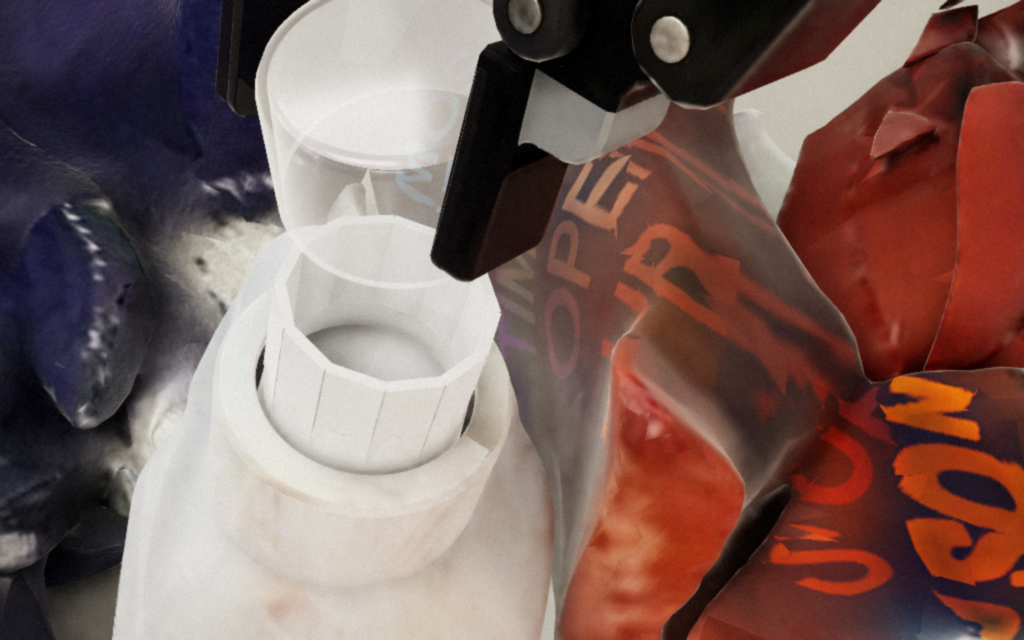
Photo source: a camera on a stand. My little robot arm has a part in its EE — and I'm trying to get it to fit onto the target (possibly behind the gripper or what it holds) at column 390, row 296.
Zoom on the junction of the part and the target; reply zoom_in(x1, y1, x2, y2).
zoom_in(70, 0, 610, 540)
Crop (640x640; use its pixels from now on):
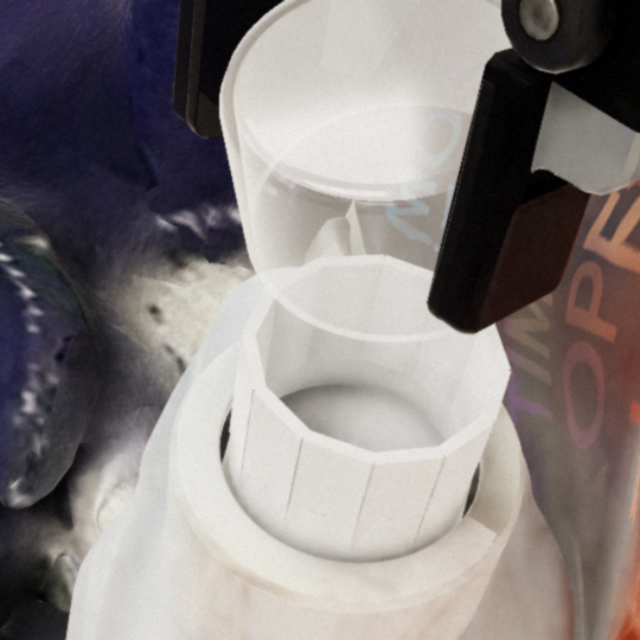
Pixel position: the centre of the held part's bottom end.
(405, 213)
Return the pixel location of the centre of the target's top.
(379, 351)
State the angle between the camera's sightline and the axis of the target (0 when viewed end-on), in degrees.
40.3°
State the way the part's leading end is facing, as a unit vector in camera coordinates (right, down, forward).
[-0.01, 0.55, 0.83]
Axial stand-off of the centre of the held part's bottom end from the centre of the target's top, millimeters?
16.4 mm
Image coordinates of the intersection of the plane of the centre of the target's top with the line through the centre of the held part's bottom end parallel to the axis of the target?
(385, 289)
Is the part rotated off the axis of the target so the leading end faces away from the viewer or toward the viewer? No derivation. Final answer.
Away
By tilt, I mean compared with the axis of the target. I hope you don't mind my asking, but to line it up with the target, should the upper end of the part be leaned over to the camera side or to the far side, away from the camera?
Far side
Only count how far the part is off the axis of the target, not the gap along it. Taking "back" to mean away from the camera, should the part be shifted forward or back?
forward
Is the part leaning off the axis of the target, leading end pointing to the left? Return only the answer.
No
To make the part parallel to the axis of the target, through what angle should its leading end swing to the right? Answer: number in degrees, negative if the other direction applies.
-13.6
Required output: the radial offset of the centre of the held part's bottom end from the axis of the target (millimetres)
12.6 mm
